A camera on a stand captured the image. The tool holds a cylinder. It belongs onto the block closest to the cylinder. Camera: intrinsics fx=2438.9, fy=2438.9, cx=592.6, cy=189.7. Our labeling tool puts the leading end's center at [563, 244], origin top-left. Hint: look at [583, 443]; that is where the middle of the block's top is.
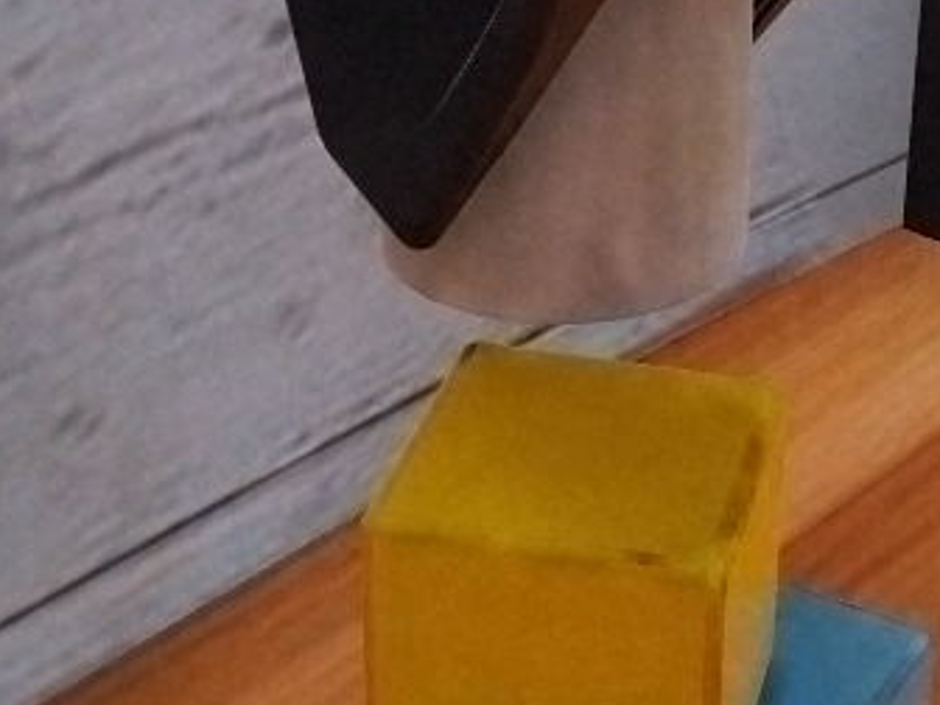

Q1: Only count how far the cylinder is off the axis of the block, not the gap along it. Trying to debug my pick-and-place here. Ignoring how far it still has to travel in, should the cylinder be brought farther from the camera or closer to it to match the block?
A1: Closer
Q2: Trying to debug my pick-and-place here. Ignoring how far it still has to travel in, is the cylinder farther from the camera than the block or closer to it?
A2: Farther
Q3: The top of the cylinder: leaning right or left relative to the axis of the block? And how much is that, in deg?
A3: 1.5° left
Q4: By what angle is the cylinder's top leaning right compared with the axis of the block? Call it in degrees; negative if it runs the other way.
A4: -1.5
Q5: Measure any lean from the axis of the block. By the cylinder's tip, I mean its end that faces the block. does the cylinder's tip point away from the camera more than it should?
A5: no
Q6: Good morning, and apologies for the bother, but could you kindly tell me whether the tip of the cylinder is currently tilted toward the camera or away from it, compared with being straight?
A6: Toward
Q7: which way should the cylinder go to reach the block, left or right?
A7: right
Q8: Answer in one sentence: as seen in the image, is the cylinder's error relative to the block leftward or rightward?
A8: Its error is leftward.
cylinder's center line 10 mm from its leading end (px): [561, 128]
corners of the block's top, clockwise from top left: [464, 333], [790, 377], [724, 574], [355, 516]
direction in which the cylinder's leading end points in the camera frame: [0.01, 0.91, 0.42]
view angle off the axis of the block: 57.8°
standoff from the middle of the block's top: 18 mm
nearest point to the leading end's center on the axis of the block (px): [587, 252]
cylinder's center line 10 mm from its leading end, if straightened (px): [564, 129]
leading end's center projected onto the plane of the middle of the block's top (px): [560, 434]
